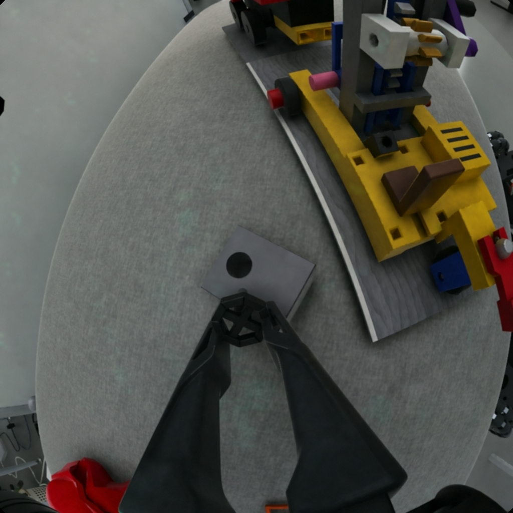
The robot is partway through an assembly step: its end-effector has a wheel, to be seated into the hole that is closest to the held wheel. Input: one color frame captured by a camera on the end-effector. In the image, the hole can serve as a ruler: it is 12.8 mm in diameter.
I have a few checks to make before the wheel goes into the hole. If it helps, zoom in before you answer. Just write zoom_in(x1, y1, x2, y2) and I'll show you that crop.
zoom_in(190, 250, 320, 380)
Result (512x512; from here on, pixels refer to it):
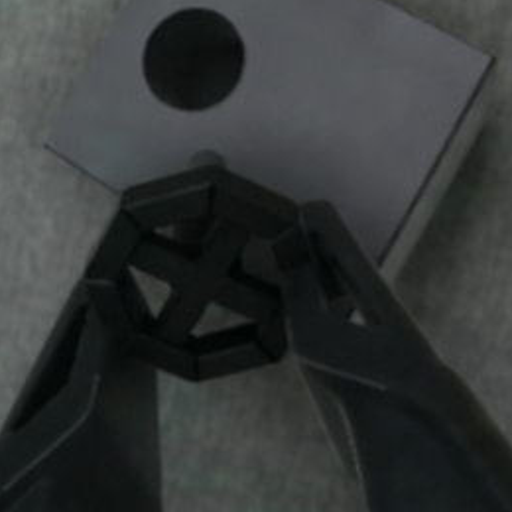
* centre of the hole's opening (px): (192, 58)
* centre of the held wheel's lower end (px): (207, 158)
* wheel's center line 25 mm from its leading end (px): (203, 274)
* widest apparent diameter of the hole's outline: 107 px
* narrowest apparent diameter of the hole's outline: 99 px
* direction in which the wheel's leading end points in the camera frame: [-0.04, -0.29, 0.95]
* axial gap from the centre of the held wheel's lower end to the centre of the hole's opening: 3.3 mm
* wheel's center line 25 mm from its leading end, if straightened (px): (134, 124)
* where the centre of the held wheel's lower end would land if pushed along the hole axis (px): (214, 162)
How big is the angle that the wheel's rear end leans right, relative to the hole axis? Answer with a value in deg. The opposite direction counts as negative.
12
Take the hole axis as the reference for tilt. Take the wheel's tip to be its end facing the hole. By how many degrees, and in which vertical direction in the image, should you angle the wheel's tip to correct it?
32° down
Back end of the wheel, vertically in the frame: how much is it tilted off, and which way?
32°, down
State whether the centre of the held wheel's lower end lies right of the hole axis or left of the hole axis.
right
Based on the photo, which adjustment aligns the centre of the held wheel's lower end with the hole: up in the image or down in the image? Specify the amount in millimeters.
up, 12.5 mm
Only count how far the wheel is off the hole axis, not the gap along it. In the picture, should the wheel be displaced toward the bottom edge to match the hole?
No
